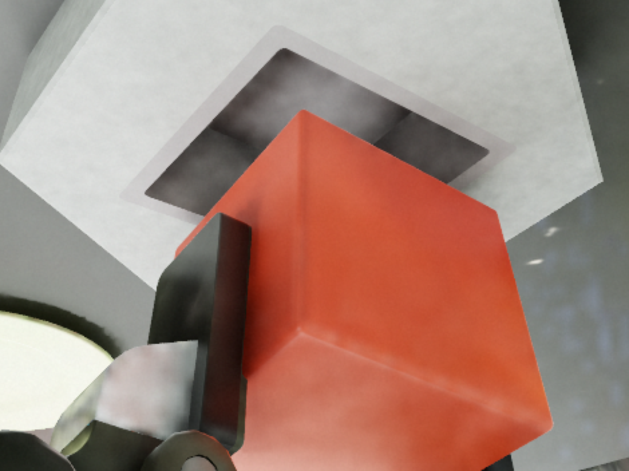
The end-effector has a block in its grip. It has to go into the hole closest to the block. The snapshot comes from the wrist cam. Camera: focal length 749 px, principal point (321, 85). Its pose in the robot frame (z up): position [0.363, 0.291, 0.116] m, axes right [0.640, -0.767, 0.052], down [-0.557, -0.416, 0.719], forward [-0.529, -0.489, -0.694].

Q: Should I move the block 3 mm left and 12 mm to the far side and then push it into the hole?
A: Not yet. That move goes the wrong way. Swing the block's back end 8 deg to the far side, pivoting on its leading end. Move the block 3 mm left and 12 mm to the near side. Then push it straight in.

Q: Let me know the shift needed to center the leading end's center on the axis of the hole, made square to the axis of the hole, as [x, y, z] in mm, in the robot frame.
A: [6.6, 9.9, 0.0]

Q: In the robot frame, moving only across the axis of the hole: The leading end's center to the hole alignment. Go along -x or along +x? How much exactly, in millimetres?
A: +x, 7 mm

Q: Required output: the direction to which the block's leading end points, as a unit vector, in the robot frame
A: [-0.08, -0.12, -0.99]

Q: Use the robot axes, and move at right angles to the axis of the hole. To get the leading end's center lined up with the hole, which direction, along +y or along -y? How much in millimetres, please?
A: +y, 10 mm

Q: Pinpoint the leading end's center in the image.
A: (333, 229)

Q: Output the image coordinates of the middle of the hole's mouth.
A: (314, 173)

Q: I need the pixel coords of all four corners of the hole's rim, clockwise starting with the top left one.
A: (282, 45), (492, 151), (337, 263), (142, 194)

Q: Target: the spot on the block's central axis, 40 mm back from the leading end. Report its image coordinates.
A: (340, 423)

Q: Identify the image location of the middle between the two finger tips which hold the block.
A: (326, 293)

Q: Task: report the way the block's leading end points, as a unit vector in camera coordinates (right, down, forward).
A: [-0.01, -0.62, 0.79]

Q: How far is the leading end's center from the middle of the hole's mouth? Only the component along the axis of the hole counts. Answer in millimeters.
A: 5 mm

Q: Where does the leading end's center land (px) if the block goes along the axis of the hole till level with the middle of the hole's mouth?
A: (331, 206)

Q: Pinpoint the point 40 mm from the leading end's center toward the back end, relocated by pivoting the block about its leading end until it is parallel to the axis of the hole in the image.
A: (348, 438)
